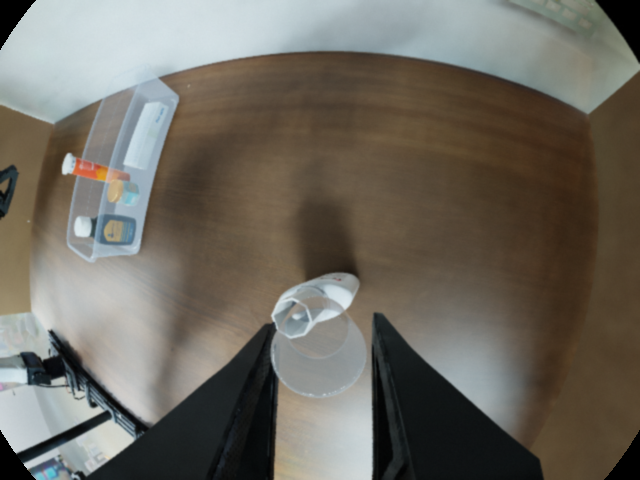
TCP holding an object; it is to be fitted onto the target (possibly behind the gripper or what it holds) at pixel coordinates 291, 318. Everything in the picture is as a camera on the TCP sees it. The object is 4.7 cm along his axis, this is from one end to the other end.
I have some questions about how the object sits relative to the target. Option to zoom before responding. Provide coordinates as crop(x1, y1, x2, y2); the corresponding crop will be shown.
crop(220, 210, 430, 420)
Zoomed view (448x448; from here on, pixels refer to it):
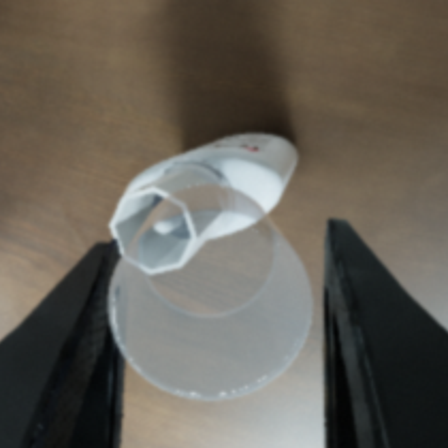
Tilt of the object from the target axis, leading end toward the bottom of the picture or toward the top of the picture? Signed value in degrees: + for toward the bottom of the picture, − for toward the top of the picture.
+6
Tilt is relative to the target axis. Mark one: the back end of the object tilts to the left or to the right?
right
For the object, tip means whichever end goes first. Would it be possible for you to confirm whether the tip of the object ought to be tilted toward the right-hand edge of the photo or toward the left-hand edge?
It ought to be tilted toward the right-hand edge.
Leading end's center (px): [208, 252]
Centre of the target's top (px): [152, 231]
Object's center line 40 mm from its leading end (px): [209, 300]
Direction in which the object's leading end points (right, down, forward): [-0.01, 0.15, 0.99]
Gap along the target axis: 26 mm
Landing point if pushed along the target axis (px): [230, 225]
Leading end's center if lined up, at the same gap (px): [116, 257]
